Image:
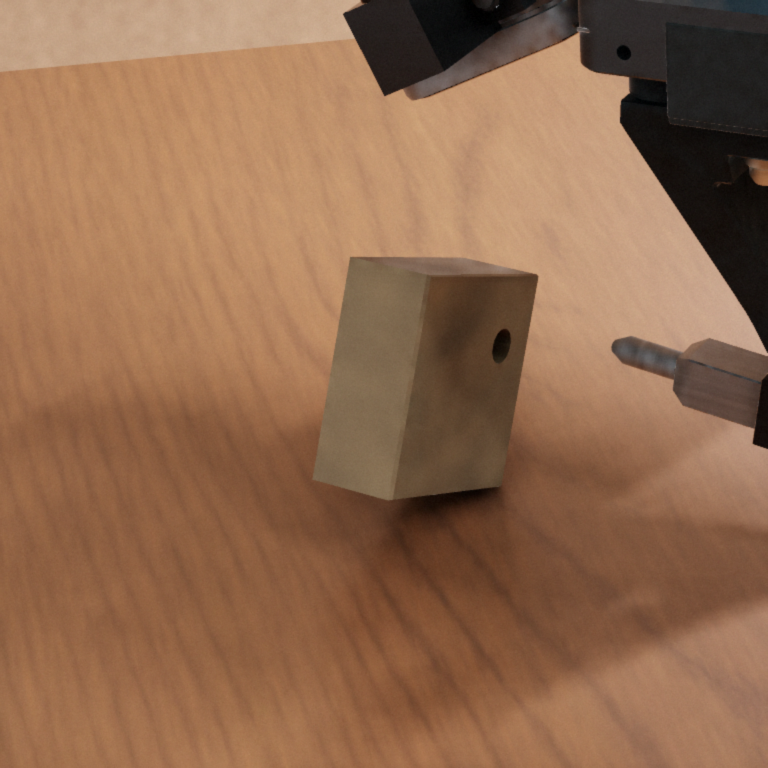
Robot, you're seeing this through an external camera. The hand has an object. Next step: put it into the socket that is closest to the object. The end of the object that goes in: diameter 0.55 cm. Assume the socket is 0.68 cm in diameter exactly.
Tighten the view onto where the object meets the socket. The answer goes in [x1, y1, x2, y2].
[358, 120, 768, 530]
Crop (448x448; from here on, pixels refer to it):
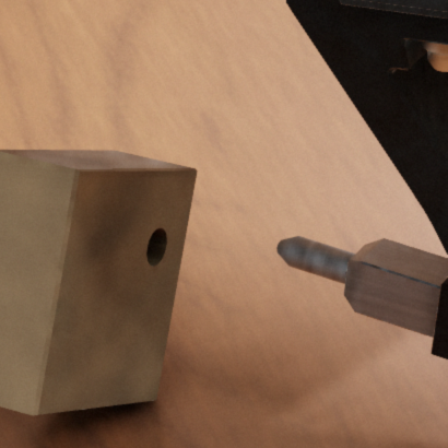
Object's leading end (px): [278, 246]
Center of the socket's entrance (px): [156, 247]
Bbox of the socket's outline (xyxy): [146, 227, 166, 266]
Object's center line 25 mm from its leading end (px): [412, 289]
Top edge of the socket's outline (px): [161, 227]
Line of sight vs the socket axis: 62°
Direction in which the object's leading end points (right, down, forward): [-0.88, -0.29, 0.38]
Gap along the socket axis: 0.0221 m
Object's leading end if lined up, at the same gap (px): [268, 274]
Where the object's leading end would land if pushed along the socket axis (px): [167, 219]

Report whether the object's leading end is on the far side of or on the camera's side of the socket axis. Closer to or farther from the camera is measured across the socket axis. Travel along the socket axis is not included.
Far side

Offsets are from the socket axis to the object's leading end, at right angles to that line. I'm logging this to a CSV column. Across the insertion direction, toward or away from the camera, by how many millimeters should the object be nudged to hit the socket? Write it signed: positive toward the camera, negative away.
1.4

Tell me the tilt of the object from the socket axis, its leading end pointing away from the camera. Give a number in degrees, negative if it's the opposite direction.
-7

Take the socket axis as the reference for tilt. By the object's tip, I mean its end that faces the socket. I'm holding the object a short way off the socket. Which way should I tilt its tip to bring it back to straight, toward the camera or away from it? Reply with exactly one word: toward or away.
away
